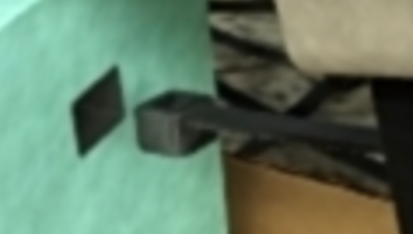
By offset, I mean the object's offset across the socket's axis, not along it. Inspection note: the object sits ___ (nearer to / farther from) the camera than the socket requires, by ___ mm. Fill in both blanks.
Nearer to, 2 mm
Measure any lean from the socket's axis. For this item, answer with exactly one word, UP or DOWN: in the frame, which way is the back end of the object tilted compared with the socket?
UP
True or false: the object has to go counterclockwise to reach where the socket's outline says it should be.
True.
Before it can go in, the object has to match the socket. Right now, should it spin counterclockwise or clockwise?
counterclockwise
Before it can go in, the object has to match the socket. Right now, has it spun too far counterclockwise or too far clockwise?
clockwise
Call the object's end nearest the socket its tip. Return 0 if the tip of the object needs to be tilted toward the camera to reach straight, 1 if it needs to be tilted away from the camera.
0
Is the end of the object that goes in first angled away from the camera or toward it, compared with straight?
away
